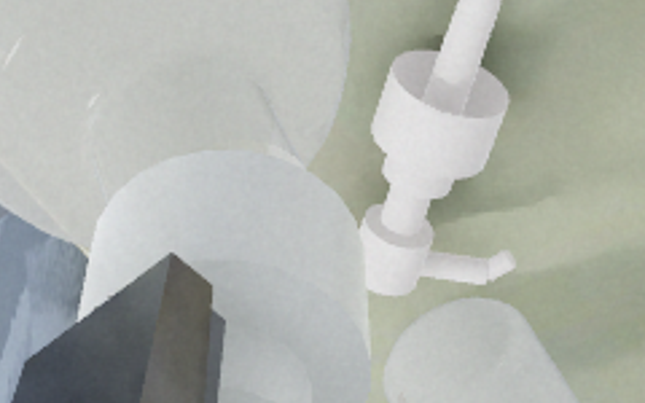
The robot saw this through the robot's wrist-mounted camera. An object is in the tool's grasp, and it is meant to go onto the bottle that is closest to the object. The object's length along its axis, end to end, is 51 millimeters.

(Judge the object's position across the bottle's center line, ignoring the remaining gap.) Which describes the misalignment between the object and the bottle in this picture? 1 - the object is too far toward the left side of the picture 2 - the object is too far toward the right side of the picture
1
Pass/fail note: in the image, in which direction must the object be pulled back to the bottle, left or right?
Right
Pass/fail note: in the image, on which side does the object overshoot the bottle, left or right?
Left
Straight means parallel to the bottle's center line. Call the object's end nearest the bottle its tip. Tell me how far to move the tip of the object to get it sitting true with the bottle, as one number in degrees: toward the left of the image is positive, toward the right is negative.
18.8°
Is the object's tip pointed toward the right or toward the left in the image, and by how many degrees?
Toward the right, 18.8°
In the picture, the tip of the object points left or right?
right
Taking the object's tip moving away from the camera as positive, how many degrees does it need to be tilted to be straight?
-8.4°
